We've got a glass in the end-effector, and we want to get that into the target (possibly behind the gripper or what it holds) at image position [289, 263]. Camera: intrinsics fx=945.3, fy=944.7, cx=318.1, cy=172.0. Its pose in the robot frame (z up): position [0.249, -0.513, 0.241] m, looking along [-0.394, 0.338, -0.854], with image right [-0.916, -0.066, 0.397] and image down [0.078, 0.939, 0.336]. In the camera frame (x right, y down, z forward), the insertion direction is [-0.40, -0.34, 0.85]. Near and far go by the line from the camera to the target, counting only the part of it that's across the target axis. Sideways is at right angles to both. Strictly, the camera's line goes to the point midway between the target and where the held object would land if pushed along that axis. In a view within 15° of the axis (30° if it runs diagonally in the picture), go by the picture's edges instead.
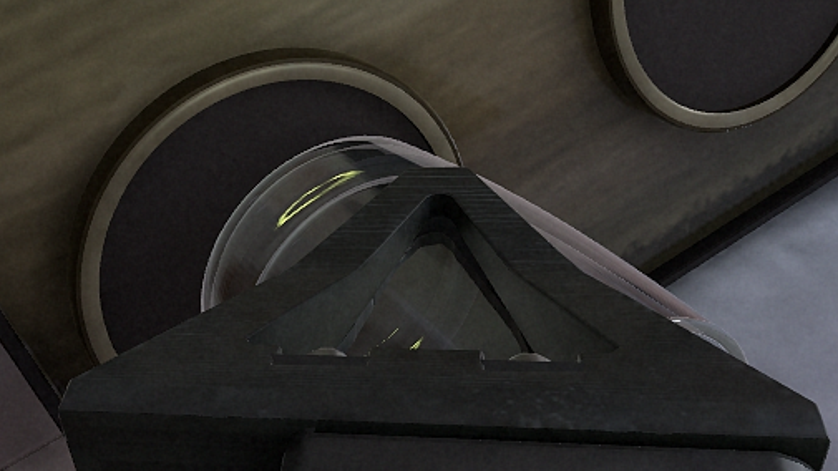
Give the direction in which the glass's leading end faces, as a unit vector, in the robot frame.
[0.11, -0.10, -0.99]

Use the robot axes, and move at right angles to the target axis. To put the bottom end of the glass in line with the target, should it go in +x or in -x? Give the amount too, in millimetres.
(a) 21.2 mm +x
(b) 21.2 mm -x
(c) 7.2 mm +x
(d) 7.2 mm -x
c

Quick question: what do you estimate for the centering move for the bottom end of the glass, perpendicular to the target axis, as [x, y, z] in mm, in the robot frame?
[7.2, 1.6, 0.0]

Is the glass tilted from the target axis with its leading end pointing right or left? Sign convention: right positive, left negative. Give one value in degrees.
-1

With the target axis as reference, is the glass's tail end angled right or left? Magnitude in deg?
Right, 1°

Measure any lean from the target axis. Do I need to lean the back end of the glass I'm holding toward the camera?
Yes.

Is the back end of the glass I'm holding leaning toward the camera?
No.

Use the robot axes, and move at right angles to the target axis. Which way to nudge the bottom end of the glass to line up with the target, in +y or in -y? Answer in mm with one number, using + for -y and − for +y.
-1.6
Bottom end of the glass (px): [332, 265]
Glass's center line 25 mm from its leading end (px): [395, 328]
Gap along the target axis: 6.3 mm
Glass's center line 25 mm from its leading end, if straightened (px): [384, 319]
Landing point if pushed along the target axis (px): [320, 253]
